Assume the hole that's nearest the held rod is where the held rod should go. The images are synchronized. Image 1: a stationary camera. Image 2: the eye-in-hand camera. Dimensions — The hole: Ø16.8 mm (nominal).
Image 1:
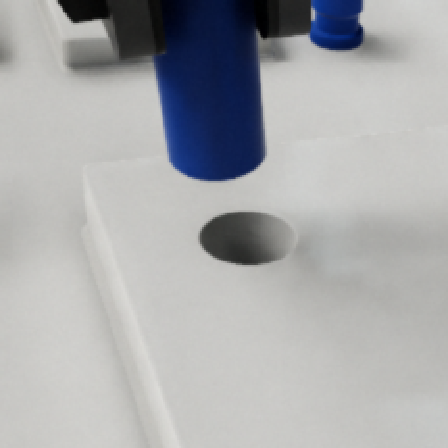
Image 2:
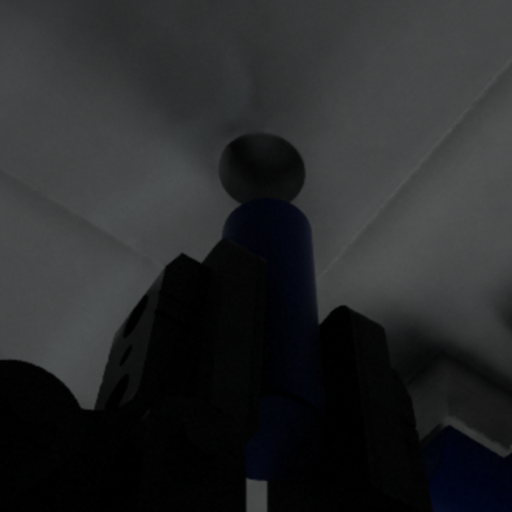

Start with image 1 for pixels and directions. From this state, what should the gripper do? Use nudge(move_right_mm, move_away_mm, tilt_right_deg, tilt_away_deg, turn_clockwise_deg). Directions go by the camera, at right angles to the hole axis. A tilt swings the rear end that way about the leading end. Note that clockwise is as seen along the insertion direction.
nudge(4.8, -0.3, 4, 5, 0)
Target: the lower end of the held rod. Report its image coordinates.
[218, 154]
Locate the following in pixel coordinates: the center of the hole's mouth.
[248, 237]
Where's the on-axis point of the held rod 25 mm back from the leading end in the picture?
[201, 17]
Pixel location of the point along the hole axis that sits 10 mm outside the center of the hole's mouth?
[248, 188]
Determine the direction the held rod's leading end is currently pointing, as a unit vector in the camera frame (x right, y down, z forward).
[-0.07, 0.70, 0.71]
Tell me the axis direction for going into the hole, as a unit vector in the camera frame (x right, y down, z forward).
[-0.13, 0.76, 0.64]
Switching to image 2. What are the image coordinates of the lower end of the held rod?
[267, 235]
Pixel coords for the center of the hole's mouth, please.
[261, 171]
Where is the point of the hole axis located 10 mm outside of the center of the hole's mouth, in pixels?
[254, 198]
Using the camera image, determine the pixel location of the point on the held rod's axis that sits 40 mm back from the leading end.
[266, 390]
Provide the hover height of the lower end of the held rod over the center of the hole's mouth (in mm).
16.4 mm
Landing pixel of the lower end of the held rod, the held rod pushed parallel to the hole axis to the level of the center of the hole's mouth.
[276, 189]
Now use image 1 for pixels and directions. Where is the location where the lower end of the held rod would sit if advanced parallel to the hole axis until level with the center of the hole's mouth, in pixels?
[220, 236]
